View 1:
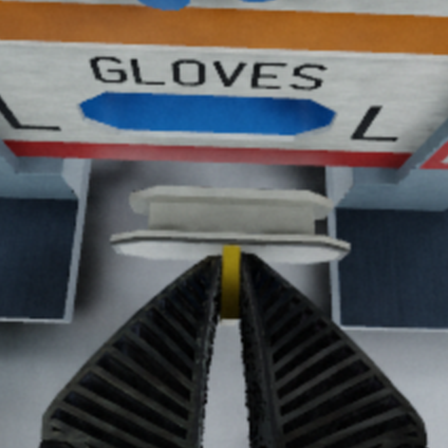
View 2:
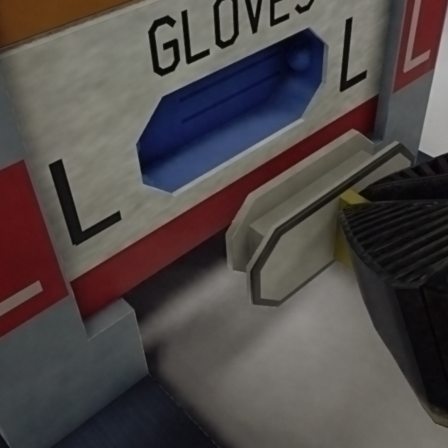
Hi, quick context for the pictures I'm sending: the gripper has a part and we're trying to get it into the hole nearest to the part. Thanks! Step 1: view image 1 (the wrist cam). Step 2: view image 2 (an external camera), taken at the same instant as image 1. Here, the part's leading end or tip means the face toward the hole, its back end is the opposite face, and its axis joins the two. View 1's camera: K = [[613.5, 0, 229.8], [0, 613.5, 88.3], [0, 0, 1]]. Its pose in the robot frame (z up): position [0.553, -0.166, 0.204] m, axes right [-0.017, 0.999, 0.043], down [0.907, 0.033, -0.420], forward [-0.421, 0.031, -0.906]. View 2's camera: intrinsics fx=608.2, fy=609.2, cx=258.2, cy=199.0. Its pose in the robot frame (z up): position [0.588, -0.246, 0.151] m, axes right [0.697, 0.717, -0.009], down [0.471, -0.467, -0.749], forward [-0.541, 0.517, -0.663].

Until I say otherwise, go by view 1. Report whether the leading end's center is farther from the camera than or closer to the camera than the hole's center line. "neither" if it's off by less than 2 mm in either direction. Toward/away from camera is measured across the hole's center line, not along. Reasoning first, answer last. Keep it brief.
View 1: leading end at x=231, y=200, hole at x=207, y=118
View 2: leading end at x=301, y=198, hole at x=242, y=110
Let g be the gap along the axis, d the offset away from view 1's camera, and s the offset to the right in view 1
s ≈ 6.2 mm
In view 1 it looks 20.8 mm out along the axis: 0.93 g + 0.38 d - 0.01 s = 20.8
In view 2 it looks 11.7 mm across the axis (down is positive): 0.7 d - 0.71 s = 11.7
Solving: g = 13.0 mm, d = 23.0 mm
Final answer: farther
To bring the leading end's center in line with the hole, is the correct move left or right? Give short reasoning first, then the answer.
Leading end at x=231, y=200, hole at x=207, y=118
Gap along the axis ≈ 13.1 mm
Pushed straight in, it lands at x=231, y=151
Its miss has a component of 25.4 px right
Scale that way ≈ 4.07 px/mm
Offset = 25.4 / 4.07 = 6.2 mm
Final answer: left
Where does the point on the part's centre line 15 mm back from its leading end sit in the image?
x=229, y=261
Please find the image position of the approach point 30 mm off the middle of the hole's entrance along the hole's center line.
x=202, y=251
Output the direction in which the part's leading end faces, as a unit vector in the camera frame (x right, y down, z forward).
[0.02, -0.91, 0.42]
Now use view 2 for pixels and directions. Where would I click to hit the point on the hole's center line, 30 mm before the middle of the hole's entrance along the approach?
x=344, y=168
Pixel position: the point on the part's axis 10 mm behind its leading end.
x=331, y=218
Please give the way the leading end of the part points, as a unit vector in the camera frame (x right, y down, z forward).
[-0.69, -0.47, 0.55]
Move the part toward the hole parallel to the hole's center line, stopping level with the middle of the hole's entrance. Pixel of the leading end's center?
x=264, y=174
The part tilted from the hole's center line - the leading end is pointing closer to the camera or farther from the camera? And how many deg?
0 degrees
